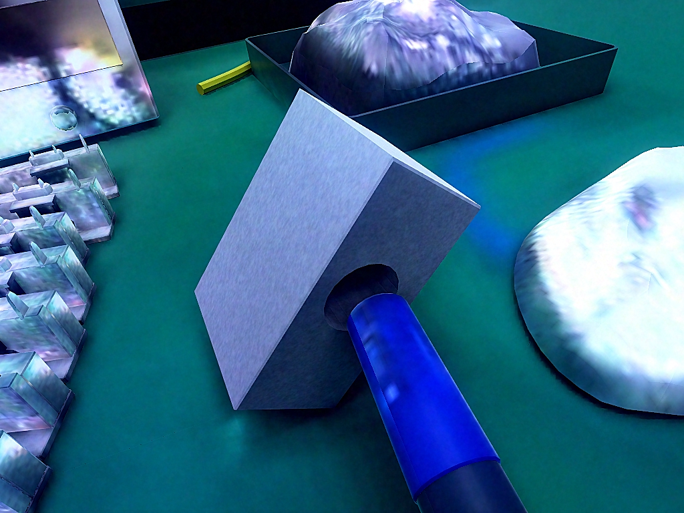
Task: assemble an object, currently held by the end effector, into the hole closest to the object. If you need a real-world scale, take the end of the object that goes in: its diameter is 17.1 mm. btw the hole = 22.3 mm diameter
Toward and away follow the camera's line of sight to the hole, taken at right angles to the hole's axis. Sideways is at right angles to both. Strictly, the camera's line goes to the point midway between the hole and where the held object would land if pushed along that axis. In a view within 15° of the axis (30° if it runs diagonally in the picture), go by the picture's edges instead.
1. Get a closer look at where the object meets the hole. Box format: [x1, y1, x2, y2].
[220, 93, 640, 513]
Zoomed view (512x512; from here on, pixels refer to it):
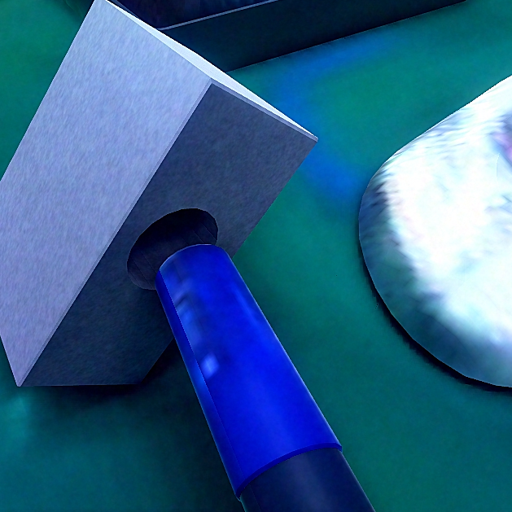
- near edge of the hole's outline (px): (152, 223)
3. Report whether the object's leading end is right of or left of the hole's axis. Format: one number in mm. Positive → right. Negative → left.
0.4
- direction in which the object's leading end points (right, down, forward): [-0.29, -0.63, 0.72]
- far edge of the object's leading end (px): (204, 287)
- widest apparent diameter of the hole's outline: 103 px
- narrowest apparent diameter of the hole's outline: 64 px
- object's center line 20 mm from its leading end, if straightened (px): (246, 341)
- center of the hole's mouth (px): (173, 250)
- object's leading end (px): (190, 269)
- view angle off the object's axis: 53 deg
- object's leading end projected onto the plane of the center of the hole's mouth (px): (175, 249)
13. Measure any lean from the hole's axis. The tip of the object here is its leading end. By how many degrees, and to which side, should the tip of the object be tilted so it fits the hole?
10° to the left
